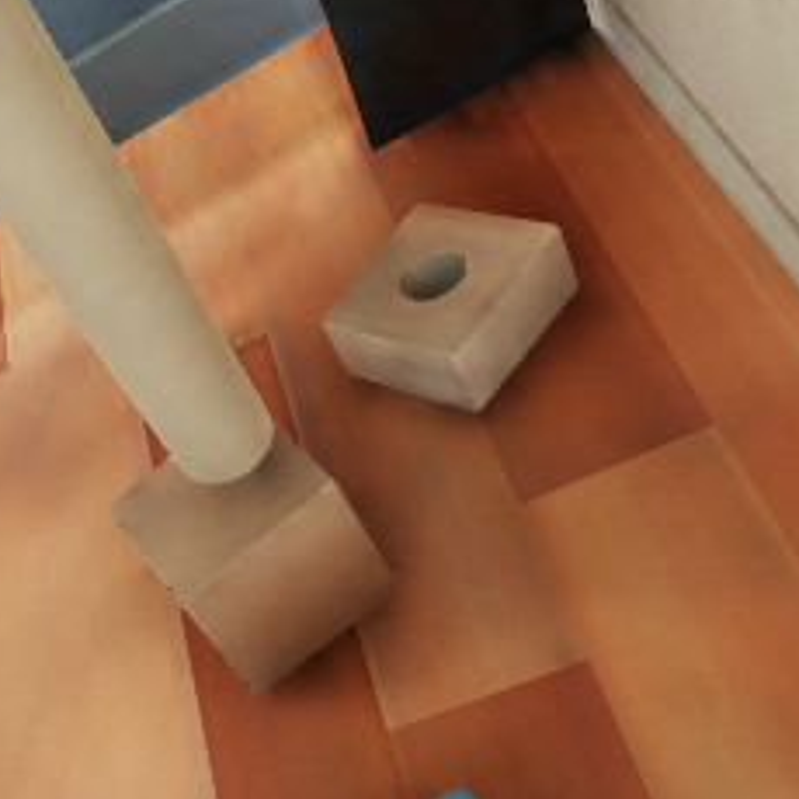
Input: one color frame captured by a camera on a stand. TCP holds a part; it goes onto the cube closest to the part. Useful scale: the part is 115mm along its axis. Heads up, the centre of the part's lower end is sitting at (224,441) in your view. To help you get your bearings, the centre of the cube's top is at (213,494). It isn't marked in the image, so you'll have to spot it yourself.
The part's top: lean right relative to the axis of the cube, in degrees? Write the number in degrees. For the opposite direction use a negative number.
1
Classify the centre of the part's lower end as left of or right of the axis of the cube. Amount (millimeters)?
6 mm right
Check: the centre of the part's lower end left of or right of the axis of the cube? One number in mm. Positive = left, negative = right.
-6
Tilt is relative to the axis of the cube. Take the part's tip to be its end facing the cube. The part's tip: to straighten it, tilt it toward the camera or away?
Toward, by 10°.
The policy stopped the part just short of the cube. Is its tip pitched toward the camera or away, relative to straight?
Its tip is pitched away from the camera.
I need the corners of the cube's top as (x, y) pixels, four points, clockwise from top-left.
(104,507), (243,393), (337,480), (180,604)
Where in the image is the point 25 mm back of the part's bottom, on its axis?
(165,344)
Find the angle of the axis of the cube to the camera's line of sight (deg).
46
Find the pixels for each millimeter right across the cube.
6.5
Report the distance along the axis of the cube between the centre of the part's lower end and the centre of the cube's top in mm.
8 mm
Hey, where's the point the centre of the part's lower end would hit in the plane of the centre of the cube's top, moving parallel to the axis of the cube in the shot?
(245,472)
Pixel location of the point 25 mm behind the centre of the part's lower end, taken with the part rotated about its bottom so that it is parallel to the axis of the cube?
(150,330)
